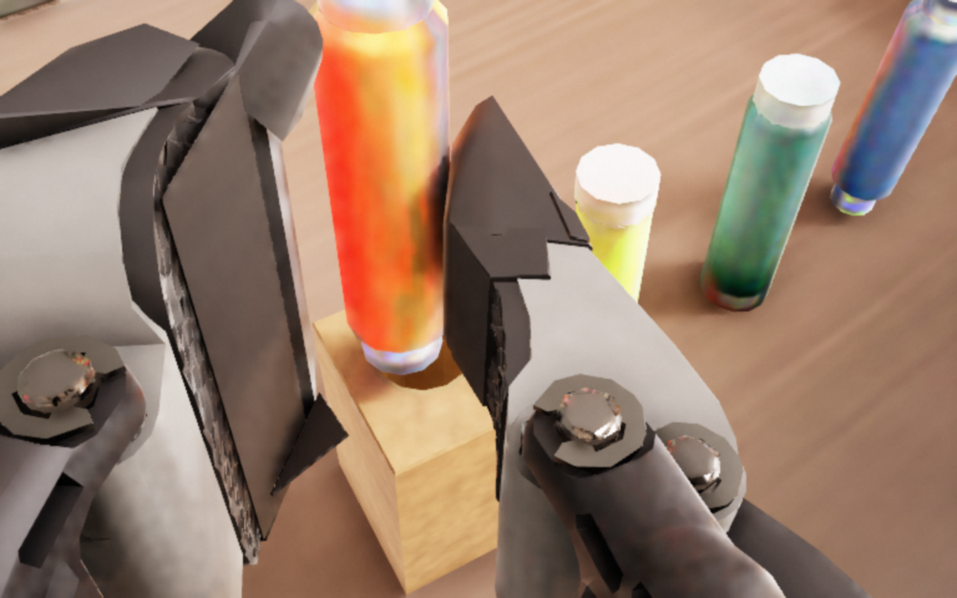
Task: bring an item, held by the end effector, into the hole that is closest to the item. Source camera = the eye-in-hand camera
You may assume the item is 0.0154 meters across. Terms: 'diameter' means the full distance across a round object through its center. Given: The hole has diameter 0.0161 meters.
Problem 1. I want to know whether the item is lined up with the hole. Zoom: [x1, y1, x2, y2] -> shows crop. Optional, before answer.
[210, 70, 670, 530]
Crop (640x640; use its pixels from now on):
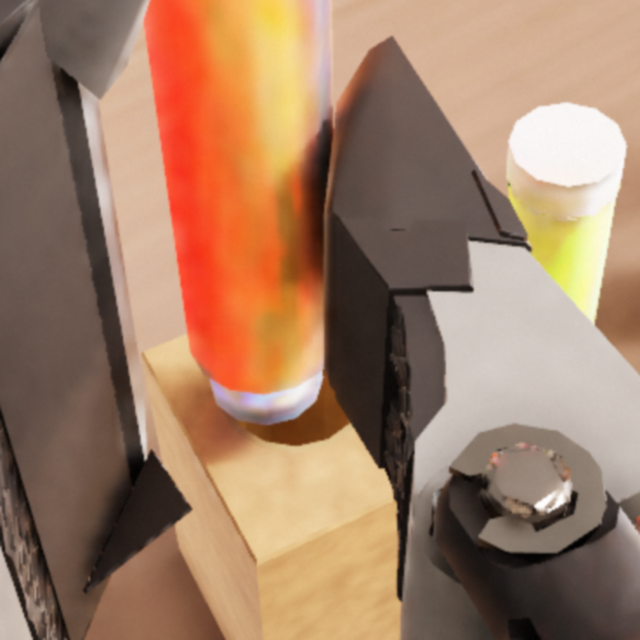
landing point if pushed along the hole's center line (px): (268, 409)
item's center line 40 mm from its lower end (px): (243, 82)
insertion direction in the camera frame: [-0.03, 0.60, 0.80]
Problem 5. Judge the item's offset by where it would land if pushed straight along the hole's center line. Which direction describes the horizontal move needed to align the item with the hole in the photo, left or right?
Right
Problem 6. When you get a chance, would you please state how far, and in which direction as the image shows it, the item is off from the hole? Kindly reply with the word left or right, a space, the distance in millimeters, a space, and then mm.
left 3 mm
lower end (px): (266, 380)
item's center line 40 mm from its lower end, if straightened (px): (248, 110)
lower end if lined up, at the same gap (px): (293, 355)
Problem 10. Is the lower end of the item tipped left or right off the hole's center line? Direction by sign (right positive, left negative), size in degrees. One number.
0.4
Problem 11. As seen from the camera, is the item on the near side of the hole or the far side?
near
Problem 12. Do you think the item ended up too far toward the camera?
Yes
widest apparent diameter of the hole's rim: 142 px
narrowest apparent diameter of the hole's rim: 116 px
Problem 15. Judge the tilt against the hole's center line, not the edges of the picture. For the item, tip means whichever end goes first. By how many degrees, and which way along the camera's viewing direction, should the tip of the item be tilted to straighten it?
5.2° away from the camera
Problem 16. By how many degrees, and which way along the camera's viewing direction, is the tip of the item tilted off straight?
5.2° toward the camera
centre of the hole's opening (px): (295, 385)
